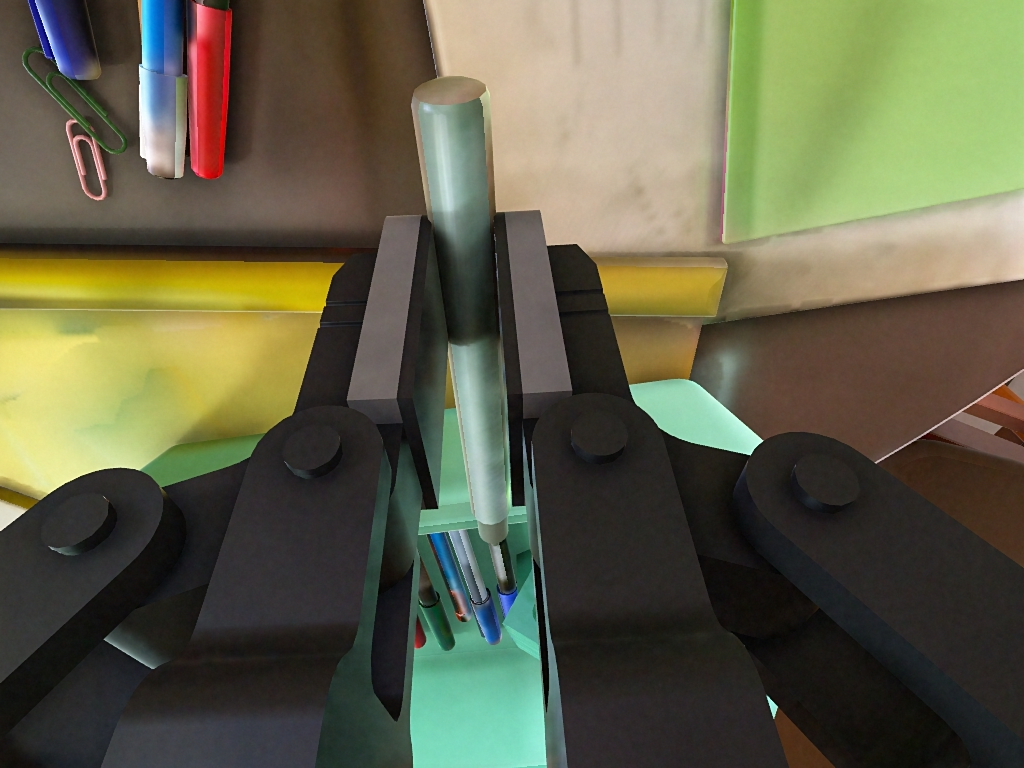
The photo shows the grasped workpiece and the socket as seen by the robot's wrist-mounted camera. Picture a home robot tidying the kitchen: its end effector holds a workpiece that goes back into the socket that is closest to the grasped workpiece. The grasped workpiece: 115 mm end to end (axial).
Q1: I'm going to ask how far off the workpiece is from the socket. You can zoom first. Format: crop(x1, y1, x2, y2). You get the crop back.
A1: crop(370, 430, 600, 660)
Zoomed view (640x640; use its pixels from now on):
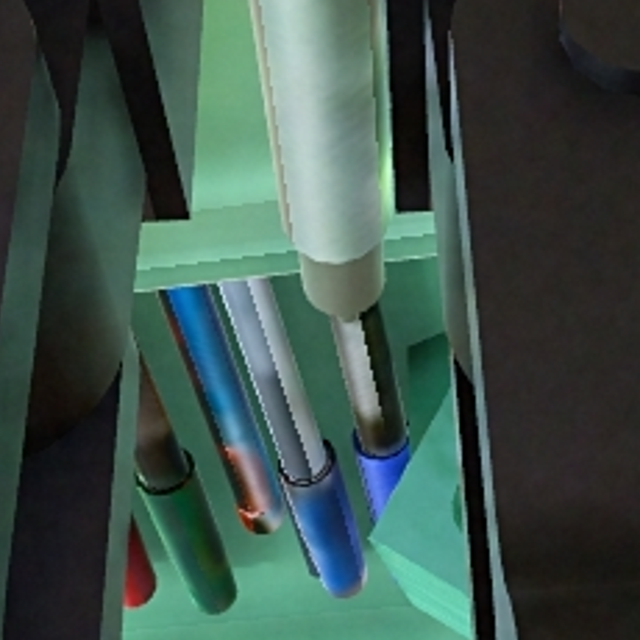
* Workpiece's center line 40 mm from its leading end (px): [323, 71]
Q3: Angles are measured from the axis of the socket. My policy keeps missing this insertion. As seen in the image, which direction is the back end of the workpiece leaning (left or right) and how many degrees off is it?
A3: Right, 7 degrees
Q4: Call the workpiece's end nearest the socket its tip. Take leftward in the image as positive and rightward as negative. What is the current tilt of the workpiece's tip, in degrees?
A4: 7°
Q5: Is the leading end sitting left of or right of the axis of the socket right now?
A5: Left
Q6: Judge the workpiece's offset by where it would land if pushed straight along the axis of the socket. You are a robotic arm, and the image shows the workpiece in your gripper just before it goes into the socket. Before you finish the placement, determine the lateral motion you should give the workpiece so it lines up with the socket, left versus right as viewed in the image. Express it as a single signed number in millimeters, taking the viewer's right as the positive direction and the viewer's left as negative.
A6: +5.0 mm
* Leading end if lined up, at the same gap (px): [399, 278]
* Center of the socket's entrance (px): [487, 505]
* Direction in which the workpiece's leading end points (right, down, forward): [0.02, 0.68, 0.73]
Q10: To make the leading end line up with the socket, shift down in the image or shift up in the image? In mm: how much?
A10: Up, 3.6 mm
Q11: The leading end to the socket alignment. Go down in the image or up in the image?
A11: Up
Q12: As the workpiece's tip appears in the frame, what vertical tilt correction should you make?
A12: Tip tilted up
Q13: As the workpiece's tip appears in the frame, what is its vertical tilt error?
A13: Tip tilted down
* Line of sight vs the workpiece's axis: 27 degrees
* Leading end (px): [347, 317]
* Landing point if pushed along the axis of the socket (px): [453, 533]
